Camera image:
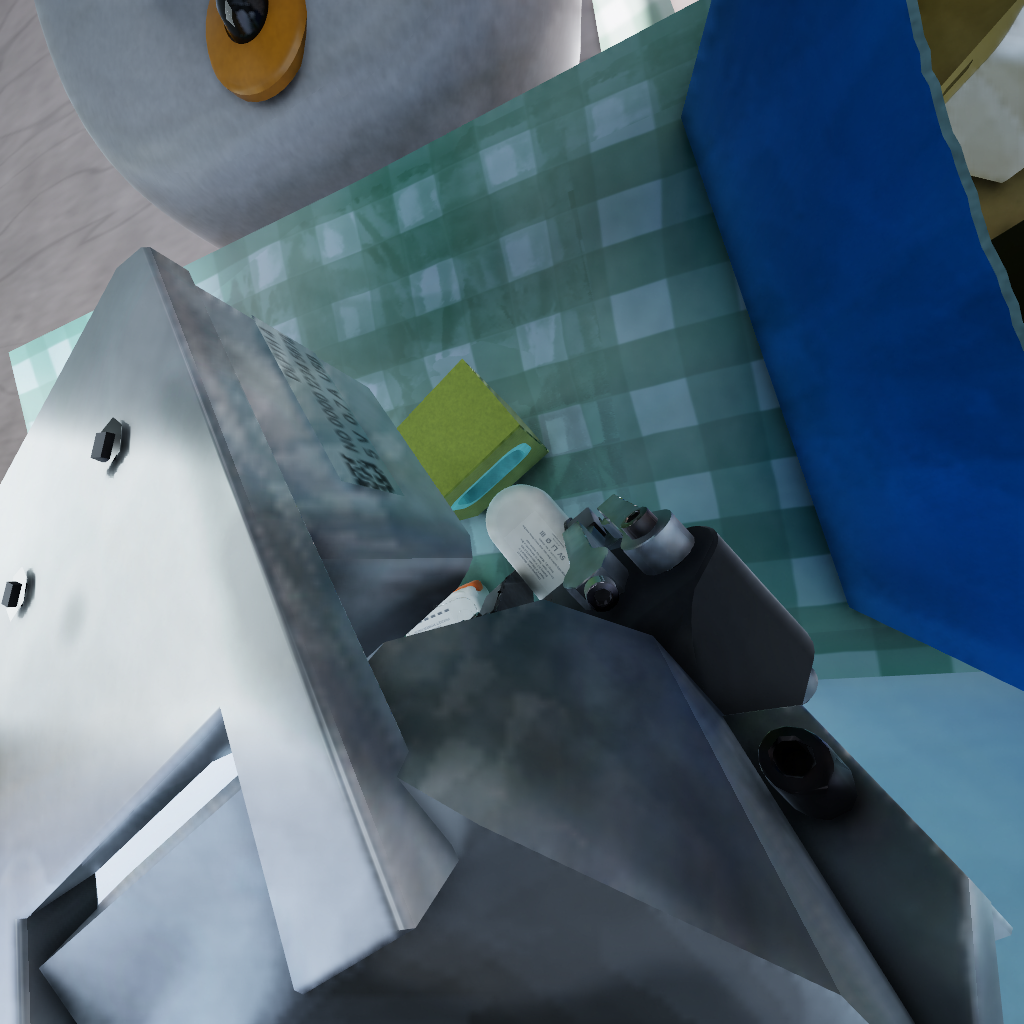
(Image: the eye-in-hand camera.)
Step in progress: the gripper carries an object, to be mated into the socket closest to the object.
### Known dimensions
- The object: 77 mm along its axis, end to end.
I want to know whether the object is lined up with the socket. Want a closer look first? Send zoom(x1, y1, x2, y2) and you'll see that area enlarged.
zoom(400, 420, 570, 590)
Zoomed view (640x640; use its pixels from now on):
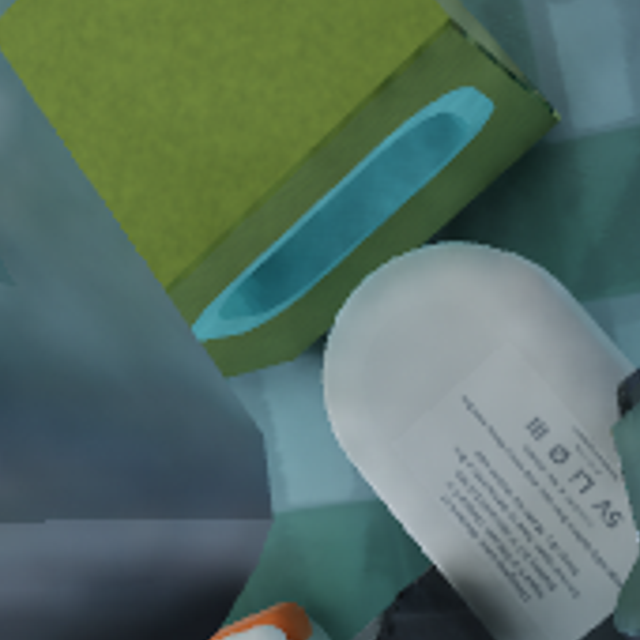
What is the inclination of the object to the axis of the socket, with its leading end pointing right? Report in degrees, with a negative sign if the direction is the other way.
0
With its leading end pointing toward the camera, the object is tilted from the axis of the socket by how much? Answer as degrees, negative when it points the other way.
-5
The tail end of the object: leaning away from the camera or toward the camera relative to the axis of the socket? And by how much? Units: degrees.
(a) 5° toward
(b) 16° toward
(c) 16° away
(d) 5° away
a
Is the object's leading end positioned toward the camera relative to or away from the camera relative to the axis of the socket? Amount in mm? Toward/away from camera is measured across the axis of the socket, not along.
Hard to tell from this view: somewhere between 3 mm toward and 8 mm away. I'd look again from closer, or from another side.
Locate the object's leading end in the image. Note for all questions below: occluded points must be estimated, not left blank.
(381, 278)
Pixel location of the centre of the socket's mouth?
(347, 220)
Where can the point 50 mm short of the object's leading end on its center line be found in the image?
(612, 555)
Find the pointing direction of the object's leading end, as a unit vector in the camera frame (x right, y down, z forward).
[-0.63, -0.76, 0.17]
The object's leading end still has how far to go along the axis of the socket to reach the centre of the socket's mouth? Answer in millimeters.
9 mm
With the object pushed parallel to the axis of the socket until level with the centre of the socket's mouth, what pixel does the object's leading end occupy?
(339, 229)
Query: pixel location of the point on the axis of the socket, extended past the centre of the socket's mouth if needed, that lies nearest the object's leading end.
(389, 269)
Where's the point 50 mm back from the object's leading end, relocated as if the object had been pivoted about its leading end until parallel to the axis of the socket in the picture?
(611, 552)
